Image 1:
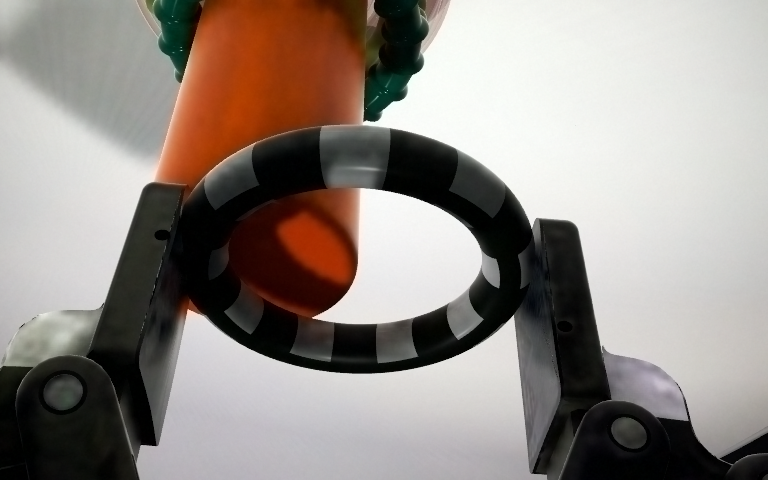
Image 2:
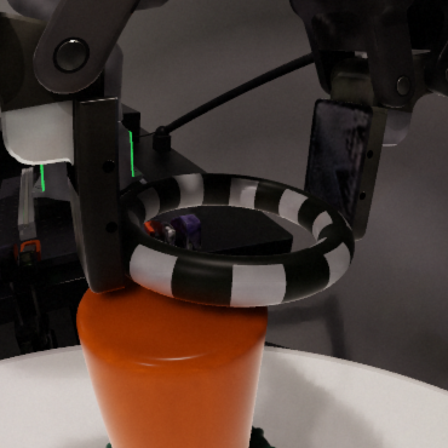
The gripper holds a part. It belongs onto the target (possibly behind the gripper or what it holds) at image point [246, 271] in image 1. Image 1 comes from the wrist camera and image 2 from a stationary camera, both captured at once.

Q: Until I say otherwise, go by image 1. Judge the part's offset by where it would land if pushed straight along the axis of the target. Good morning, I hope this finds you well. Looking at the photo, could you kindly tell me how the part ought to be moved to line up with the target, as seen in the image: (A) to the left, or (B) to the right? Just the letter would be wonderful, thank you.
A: A
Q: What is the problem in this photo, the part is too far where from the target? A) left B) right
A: B
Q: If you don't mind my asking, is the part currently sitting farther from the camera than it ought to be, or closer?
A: closer
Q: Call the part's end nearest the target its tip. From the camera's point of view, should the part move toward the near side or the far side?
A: Toward the far side.
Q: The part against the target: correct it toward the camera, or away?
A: away
